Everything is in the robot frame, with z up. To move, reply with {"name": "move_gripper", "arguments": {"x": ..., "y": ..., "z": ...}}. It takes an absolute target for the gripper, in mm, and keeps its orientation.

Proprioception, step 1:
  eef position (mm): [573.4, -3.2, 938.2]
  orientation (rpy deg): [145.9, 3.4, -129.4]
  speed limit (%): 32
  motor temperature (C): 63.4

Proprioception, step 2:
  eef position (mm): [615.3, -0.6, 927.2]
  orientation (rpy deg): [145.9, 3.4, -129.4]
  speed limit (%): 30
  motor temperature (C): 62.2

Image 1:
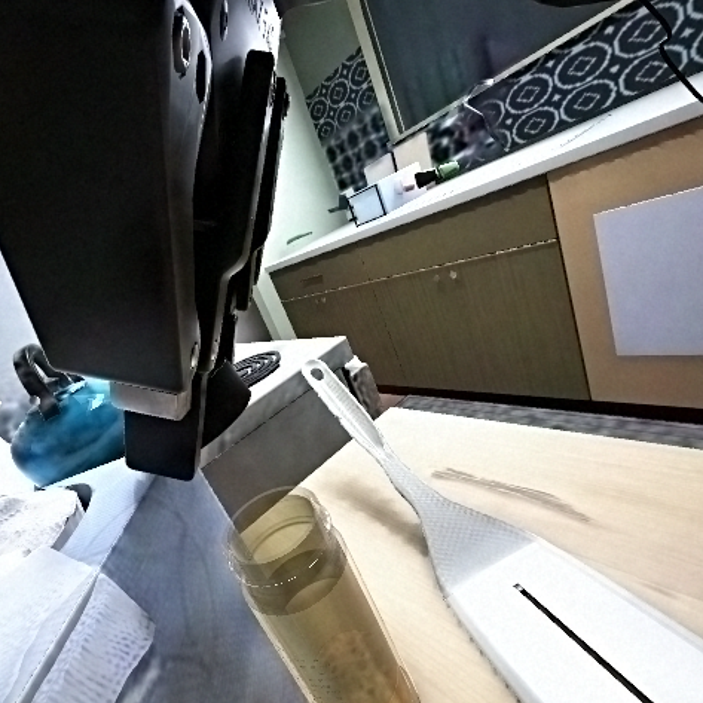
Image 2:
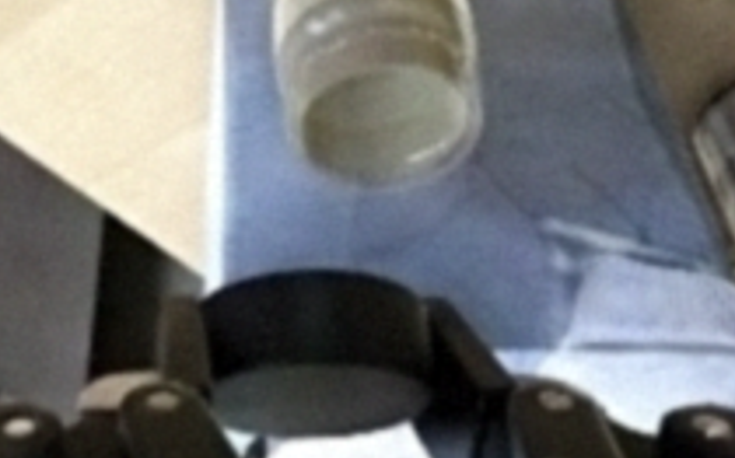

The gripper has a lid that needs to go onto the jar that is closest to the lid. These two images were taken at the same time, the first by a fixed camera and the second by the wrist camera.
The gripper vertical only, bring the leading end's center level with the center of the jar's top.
{"name": "move_gripper", "arguments": {"x": 615.3, "y": -0.6, "z": 891.9}}
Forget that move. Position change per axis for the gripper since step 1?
[41.9, 2.6, -11.0]
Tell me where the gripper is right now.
[615.3, -0.6, 927.2]
